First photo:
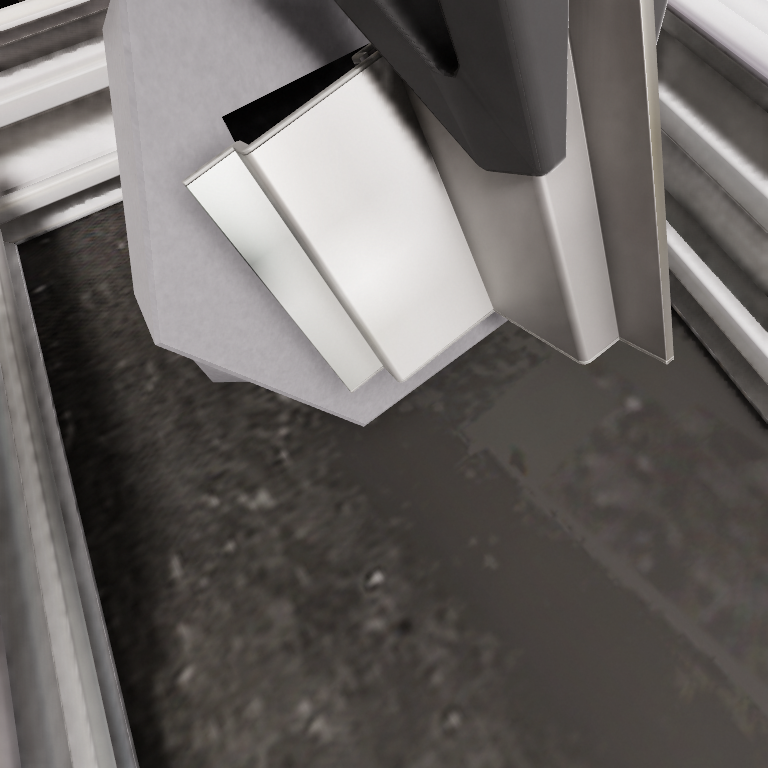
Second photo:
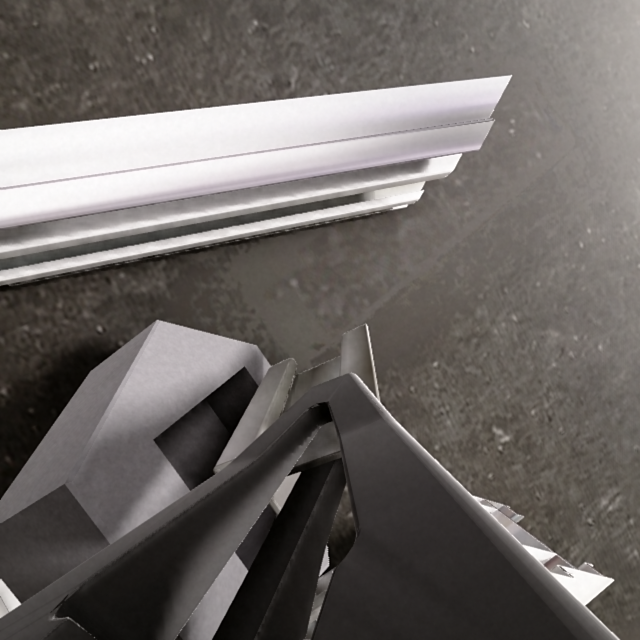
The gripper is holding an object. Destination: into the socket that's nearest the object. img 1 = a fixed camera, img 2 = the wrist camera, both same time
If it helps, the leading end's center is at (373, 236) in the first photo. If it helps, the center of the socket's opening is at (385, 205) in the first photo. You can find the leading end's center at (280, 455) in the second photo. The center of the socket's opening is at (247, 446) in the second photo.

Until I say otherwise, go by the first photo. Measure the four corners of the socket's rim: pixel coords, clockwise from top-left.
(221, 117), (432, 11), (490, 262), (348, 361)
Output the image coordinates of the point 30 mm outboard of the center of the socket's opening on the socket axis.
(472, 223)
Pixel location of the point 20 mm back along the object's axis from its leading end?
(420, 264)
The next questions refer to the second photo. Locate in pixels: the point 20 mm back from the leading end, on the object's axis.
(327, 438)
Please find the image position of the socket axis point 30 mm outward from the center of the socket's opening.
(310, 413)
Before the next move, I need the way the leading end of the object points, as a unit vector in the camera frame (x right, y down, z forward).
[-0.88, 0.42, 0.23]
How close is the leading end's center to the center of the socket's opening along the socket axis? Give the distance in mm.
9.0 mm
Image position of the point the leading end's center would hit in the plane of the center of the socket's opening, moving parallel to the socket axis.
(261, 464)
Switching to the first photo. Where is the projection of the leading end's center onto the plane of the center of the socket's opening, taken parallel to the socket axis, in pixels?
(353, 229)
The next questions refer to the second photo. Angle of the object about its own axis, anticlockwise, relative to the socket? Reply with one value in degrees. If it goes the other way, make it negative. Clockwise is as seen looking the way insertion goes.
8
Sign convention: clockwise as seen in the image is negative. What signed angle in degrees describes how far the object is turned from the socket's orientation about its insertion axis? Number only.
8
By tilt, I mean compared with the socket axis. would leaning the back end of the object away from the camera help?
no
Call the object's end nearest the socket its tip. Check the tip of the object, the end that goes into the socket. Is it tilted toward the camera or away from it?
Toward the camera
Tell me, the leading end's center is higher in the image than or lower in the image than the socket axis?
lower
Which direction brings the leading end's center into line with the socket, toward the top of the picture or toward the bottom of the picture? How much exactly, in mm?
up, 8.4 mm
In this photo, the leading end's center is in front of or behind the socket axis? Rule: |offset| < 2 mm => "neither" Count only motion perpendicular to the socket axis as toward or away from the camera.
behind
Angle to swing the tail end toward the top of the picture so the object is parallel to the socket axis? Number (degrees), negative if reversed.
5
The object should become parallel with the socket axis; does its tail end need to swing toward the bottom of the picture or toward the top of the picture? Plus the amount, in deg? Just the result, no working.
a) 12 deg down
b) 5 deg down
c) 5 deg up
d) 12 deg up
c
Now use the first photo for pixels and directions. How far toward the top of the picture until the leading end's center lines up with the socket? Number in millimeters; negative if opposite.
6.7
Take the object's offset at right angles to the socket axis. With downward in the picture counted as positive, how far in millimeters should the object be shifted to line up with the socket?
-6.7 mm
